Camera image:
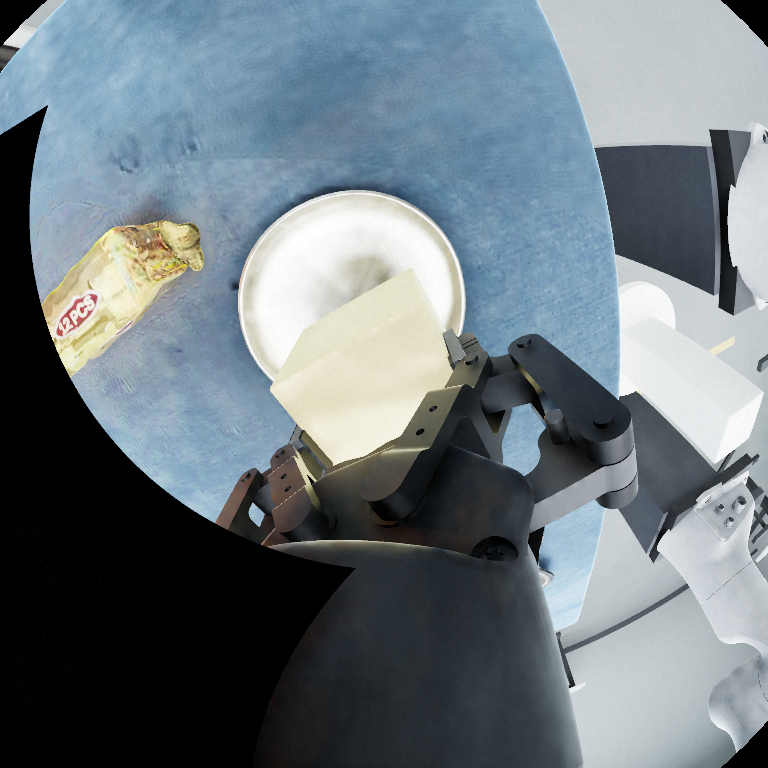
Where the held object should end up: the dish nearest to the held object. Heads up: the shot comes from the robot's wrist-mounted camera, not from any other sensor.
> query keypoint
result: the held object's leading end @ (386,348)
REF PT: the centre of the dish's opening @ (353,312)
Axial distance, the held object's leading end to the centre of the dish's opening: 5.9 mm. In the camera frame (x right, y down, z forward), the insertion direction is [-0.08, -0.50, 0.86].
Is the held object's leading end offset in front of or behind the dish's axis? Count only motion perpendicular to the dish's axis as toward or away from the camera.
behind
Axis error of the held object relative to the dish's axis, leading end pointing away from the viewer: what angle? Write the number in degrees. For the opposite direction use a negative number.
1
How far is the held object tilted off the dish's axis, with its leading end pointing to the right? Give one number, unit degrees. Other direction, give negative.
5
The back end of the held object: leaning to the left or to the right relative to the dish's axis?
left
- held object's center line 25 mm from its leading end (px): (386,368)
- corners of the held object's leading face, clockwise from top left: (302,329), (411,266), (466,367), (365,416)
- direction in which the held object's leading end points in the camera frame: [0.01, -0.49, 0.87]
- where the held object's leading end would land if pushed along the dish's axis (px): (385,344)
